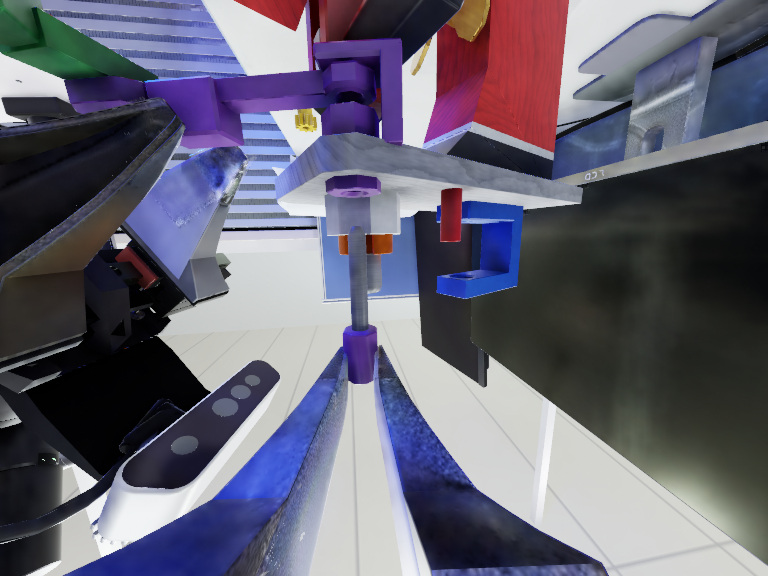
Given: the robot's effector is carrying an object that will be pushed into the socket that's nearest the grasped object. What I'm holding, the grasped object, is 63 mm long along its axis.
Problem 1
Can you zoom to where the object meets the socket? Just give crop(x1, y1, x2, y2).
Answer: crop(280, 160, 420, 300)
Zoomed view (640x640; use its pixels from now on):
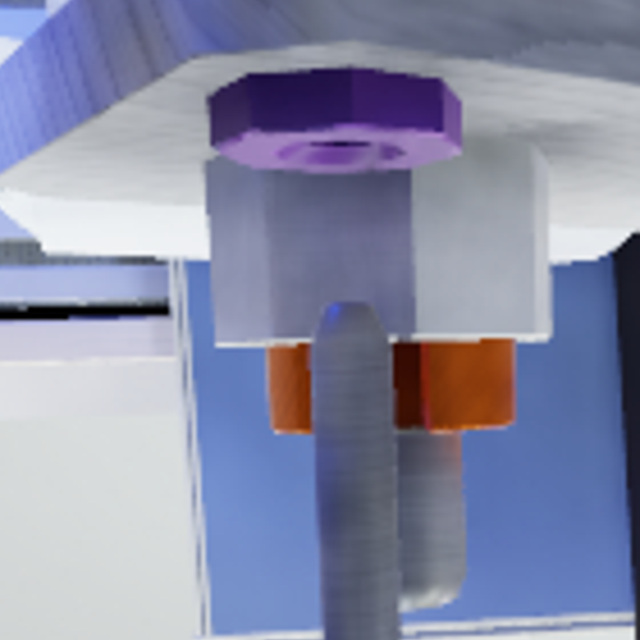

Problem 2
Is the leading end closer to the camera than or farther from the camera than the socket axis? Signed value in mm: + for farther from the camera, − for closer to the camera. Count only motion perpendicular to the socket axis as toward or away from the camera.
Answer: 5

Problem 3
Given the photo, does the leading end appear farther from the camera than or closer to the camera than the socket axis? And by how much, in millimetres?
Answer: 5 mm farther

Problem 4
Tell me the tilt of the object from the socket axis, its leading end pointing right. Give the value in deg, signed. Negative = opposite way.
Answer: 0.5

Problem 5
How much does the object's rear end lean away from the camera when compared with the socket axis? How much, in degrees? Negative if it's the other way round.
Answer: -0.2
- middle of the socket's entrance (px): (339, 153)
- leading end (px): (349, 302)
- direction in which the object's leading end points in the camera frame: [-0.02, -0.98, -0.19]
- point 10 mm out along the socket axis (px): (345, 286)
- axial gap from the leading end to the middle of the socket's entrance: 11 mm
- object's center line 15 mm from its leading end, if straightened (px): (357, 481)
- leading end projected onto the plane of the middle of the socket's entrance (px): (342, 165)
